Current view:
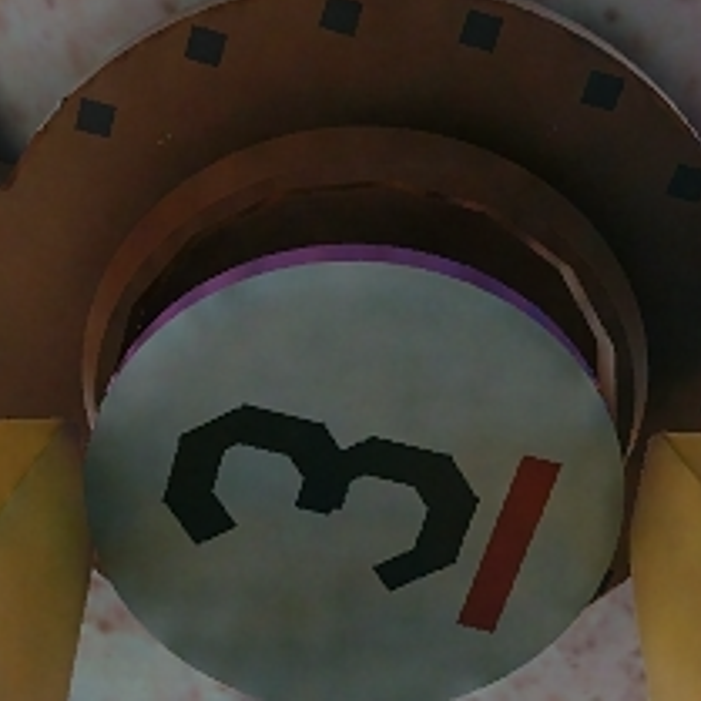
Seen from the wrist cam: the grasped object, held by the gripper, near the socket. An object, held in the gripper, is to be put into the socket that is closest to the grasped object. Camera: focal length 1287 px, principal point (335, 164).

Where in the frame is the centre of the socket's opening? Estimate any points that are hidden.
(364, 411)
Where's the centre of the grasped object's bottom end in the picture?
(353, 479)
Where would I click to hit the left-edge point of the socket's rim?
(116, 409)
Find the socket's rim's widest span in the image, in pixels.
493
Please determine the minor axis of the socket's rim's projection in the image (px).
417
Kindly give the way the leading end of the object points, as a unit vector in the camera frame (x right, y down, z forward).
[0.02, -0.37, 0.93]
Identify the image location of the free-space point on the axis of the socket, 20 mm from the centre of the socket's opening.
(364, 568)
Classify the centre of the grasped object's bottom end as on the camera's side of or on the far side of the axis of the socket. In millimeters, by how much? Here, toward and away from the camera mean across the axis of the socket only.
2.2 mm to the camera's side
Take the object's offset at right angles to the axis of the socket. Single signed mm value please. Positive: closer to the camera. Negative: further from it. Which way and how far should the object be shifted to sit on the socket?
-2.2
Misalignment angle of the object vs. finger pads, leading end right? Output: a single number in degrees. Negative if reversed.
+0.1
